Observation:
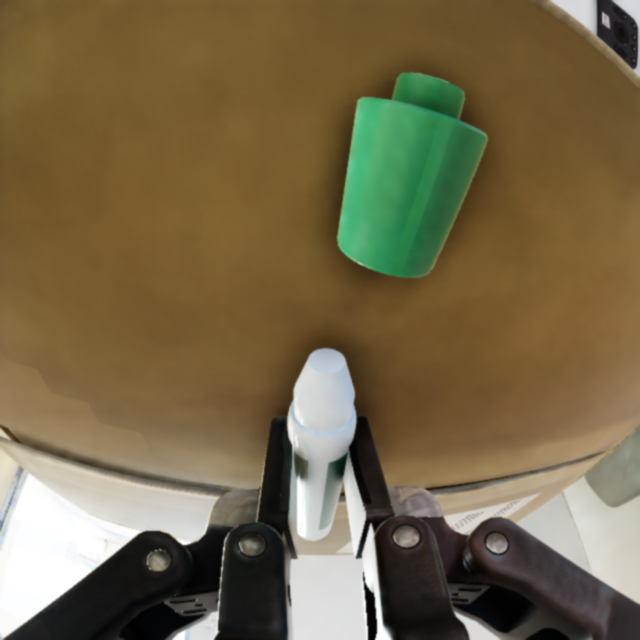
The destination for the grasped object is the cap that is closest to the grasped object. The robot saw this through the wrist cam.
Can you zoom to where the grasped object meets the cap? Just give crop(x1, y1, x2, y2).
crop(160, 200, 520, 560)
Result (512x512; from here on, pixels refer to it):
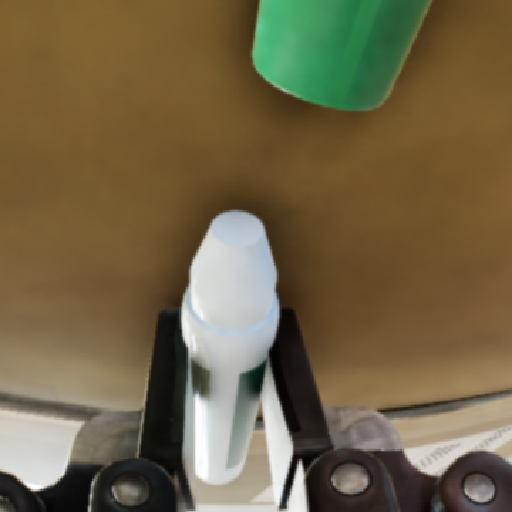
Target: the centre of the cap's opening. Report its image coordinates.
(320, 75)
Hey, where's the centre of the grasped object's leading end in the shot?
(237, 228)
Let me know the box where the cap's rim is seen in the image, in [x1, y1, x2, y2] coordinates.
[257, 49, 380, 107]
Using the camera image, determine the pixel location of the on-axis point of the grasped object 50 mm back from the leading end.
(223, 386)
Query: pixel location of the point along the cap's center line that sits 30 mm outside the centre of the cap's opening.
(261, 253)
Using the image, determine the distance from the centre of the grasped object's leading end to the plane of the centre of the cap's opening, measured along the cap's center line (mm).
27.1 mm
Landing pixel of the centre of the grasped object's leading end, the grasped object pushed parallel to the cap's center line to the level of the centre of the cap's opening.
(282, 61)
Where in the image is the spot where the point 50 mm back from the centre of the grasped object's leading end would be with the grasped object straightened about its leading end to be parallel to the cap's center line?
(194, 377)
